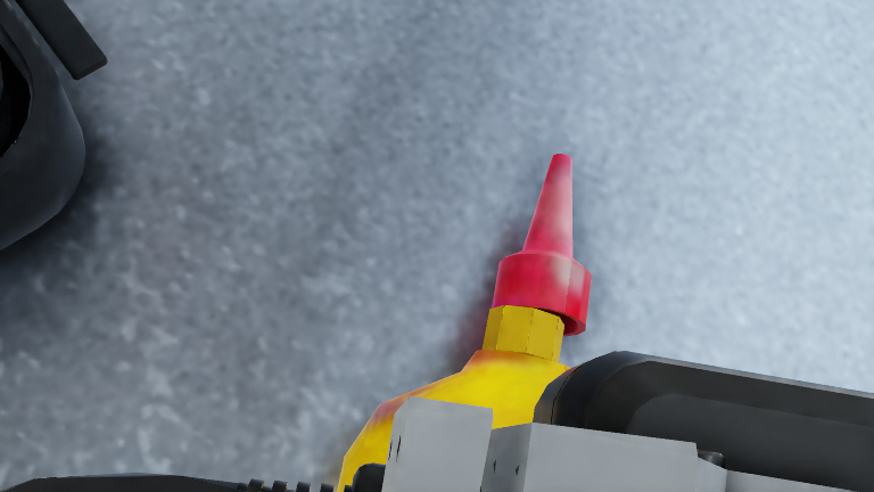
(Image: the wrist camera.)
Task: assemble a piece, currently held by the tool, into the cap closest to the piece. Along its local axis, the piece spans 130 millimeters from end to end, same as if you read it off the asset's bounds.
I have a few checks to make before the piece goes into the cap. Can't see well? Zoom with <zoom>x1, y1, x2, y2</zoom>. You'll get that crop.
<zoom>430, 250, 650, 470</zoom>
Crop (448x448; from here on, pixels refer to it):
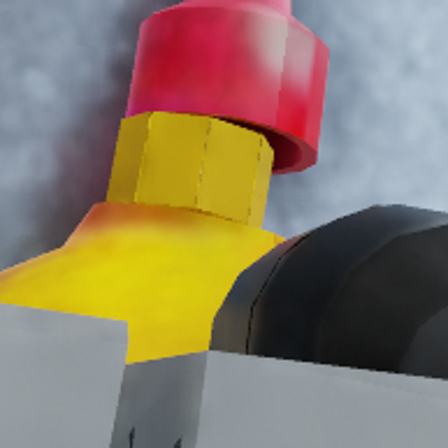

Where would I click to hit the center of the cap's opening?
(220, 142)

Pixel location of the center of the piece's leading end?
(197, 135)

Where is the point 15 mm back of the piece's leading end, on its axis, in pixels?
(171, 284)

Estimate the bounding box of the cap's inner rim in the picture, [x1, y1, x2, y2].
[139, 113, 303, 170]

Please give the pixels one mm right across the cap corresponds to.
9.9

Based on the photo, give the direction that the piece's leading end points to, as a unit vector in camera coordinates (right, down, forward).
[0.19, -0.93, 0.31]

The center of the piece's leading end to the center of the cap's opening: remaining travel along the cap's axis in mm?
1.6 mm

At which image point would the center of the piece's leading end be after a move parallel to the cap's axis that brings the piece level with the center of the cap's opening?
(200, 120)

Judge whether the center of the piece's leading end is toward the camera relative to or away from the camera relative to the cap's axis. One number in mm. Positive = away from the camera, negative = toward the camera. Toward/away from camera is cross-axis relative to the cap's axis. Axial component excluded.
-6.0

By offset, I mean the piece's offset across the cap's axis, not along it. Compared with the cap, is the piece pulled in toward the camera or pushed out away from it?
Pulled in

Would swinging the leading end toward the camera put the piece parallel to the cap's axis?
no
